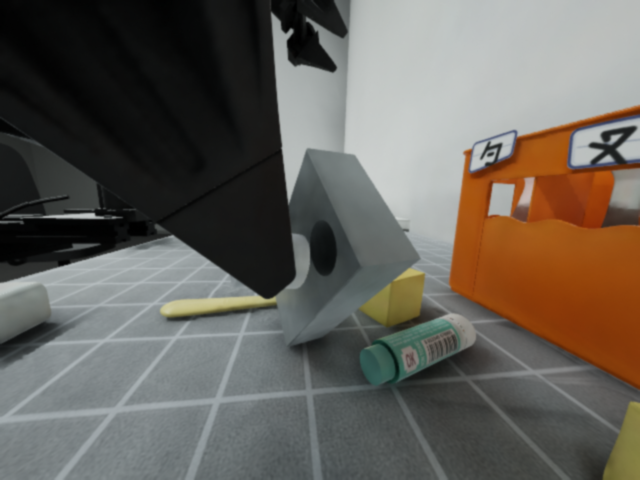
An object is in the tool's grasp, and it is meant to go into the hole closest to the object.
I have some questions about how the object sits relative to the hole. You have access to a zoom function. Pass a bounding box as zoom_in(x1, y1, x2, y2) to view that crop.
zoom_in(230, 190, 380, 340)
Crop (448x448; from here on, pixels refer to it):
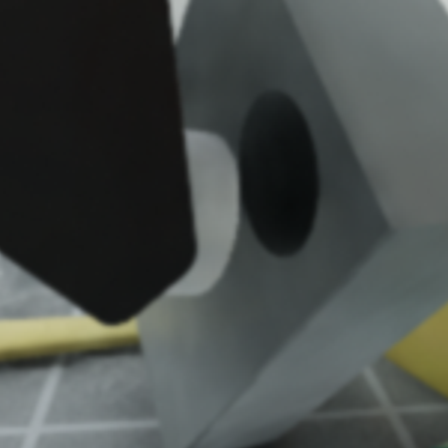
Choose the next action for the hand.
Tilt the object's tail end 10° down in the image and 3° away from the camera, pivoting on its leading end. Move the object 0.39 cm up in the image and 0.23 cm towards the camera. Then guide it straight in.
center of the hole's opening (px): [274, 173]
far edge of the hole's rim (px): [239, 178]
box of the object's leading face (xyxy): [171, 134, 240, 293]
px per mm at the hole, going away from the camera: 3.7
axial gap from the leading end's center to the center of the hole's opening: 0.90 cm
